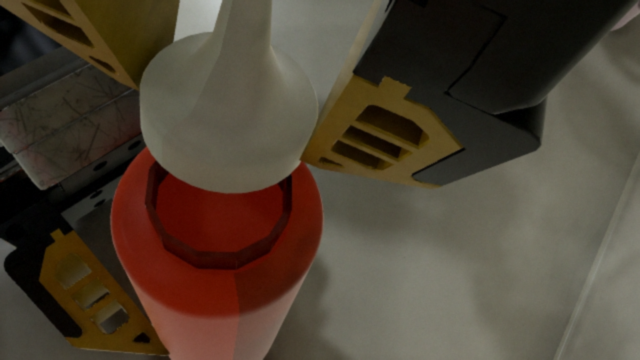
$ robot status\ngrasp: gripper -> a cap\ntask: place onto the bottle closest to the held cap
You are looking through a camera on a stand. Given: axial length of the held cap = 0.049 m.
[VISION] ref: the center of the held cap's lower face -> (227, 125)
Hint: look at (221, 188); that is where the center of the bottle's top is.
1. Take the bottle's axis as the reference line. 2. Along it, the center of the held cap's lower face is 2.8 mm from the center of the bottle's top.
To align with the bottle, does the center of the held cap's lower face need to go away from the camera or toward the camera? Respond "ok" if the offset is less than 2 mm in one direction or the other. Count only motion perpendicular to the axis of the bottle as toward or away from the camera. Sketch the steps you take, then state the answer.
Lower end at (227, 125), bottle at (221, 188)
Gap along the axis ≈ 2.8 mm
Pushed straight on, it lands at (227, 131)
Its miss has a component of 57.6 px away from the camera
Scale that way ≈ 3.65 px/mm
Offset = 57.6 / 3.65 = 15.8 mm
Answer: Toward
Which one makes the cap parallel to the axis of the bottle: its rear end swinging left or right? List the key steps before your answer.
Lower end at (227, 125)
30 mm back along its center line: (243, 31)
If it were straight, that would be at (230, 44)
The difference has a component of 12.8 px right
At about 5.13 px/mm, that's 12.8 / 5.13 = 2.5 mm
Its rear end leans asin(2.5 / 30) = 5° that way, so its lower end points left
Answer: Left
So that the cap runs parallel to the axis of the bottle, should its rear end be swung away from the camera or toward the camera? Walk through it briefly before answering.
If it were straight, the cap would be seen about 31° from end-on
It's seen about 39° from end-on
Its rear end leans 39 - 31 = 8° away from the camera, so its lower end points toward the camera
Answer: Toward
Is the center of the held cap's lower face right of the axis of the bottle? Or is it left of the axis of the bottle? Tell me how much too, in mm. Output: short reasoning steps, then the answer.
Lower end at (227, 125), bottle at (221, 188)
Gap along the axis ≈ 2.8 mm
Pushed straight on, it lands at (227, 131)
Its miss has a component of 4.9 px right
Scale that way ≈ 4.2 px/mm
Offset = 4.9 / 4.2 = 1.2 mm
Answer: Right, 1.2 mm
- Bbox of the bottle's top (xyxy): [145, 126, 292, 258]
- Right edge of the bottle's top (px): (293, 190)
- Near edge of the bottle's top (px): (219, 259)
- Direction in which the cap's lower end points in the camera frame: [-0.24, 0.55, 0.80]
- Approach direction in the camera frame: [-0.17, 0.43, 0.88]
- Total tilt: 9°
